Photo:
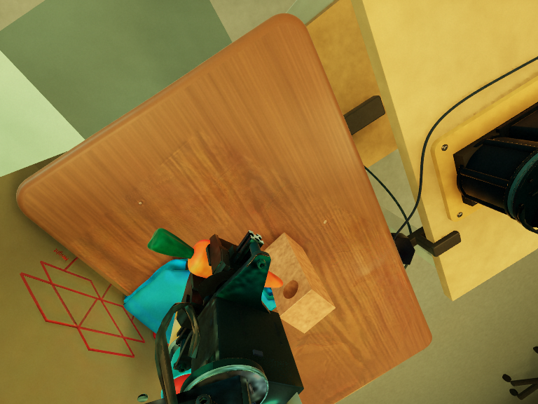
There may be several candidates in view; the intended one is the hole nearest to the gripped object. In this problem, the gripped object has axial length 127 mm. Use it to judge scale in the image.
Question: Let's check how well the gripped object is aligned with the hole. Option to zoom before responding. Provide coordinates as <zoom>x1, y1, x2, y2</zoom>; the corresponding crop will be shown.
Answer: <zoom>220, 260, 320, 360</zoom>
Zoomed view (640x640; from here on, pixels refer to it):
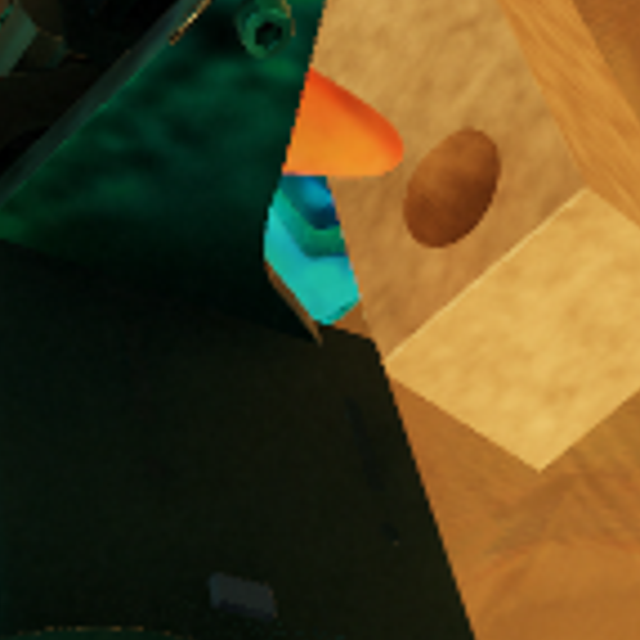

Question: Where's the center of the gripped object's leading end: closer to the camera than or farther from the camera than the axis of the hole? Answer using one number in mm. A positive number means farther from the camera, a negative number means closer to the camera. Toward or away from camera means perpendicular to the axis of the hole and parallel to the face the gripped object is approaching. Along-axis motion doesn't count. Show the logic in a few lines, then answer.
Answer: Leading end at (398, 154), hole at (451, 186)
Gap along the axis ≈ 9.9 mm
Pushed straight in, it lands at (440, 184)
Its miss has a component of 10.4 px farther from the camera
Scale that way ≈ 4.38 px/mm
Offset = 10.4 / 4.38 = 2.4 mm
=> 2.4

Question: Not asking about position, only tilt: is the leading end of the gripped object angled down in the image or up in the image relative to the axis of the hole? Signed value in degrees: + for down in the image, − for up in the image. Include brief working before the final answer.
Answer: Leading end at (398, 154)
10 mm back along its center line: (349, 136)
If it were straight, that would be at (354, 121)
The difference has a component of 14.9 px down in the image
At about 7.0 px/mm, that's 14.9 / 7.0 = 2.1 mm
Its tail end leans asin(2.1 / 10) = 12° that way, so its leading end points up in the image
=> -12

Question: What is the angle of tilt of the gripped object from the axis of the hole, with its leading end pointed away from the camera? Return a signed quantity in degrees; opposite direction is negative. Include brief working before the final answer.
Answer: If it were straight, the gripped object would be seen about 52° from end-on
It's seen about 49° from end-on
Its tail end leans 52 - 49 = 3° closer to the camera, so its leading end points farther from the camera
=> 3
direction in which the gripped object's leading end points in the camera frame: [0.75, 0.42, 0.50]
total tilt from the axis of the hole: 13 degrees
